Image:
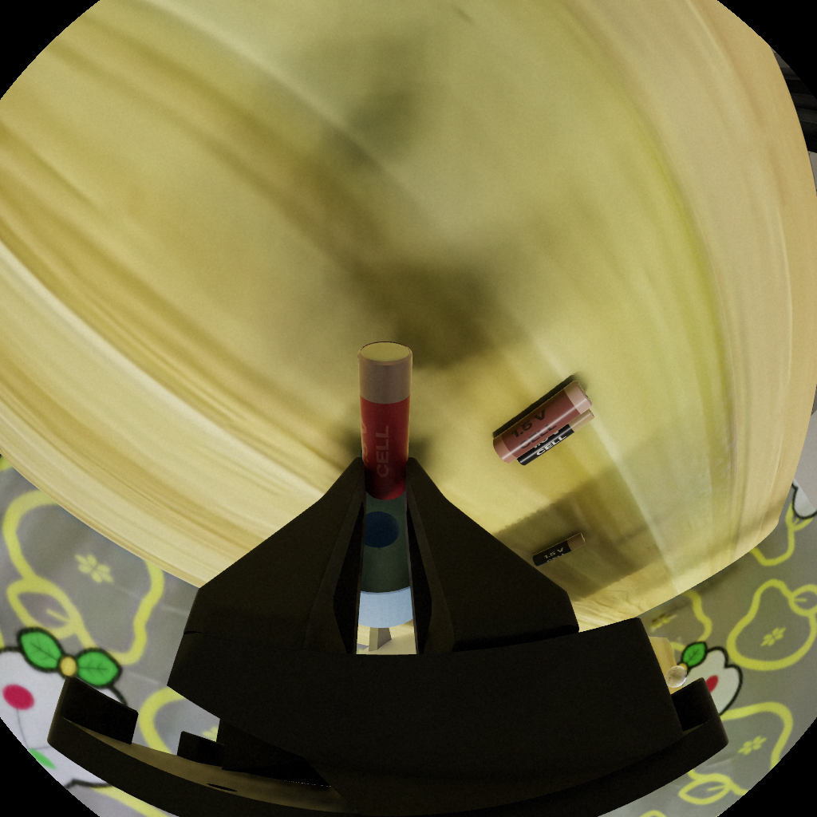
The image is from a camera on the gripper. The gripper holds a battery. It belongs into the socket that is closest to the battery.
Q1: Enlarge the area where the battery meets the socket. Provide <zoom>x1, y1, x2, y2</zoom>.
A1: <zoom>220, 320, 510, 610</zoom>
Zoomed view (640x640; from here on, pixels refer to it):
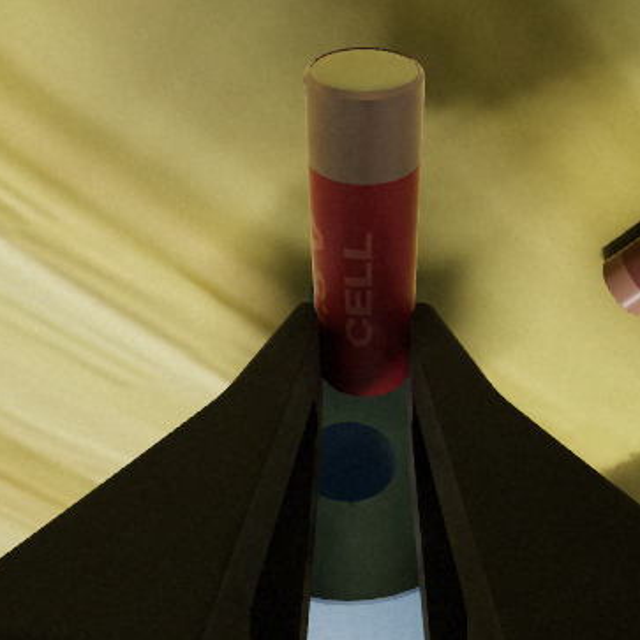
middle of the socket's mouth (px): (348, 460)
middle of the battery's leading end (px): (365, 370)
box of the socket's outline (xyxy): [300, 422, 396, 501]
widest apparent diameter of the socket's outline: 96 px
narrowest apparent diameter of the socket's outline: 79 px
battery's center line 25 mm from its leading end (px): (364, 241)
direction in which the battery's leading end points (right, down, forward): [-0.04, 0.84, 0.55]
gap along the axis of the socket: 23.8 mm
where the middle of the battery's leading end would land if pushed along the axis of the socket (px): (365, 451)
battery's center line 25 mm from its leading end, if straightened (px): (364, 253)
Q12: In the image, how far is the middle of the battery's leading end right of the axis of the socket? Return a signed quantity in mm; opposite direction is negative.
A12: 3.1
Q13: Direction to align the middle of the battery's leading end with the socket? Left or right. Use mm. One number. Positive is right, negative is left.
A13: -3.1
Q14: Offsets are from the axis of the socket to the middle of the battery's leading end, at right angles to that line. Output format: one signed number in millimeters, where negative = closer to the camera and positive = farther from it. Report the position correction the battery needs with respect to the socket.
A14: -2.0
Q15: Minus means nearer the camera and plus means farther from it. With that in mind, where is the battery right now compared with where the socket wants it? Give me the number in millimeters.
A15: +2.0 mm
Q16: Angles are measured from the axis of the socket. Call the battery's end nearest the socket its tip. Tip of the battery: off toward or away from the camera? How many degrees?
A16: Toward, 5.8°
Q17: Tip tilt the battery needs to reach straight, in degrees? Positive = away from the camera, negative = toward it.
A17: +5.8°
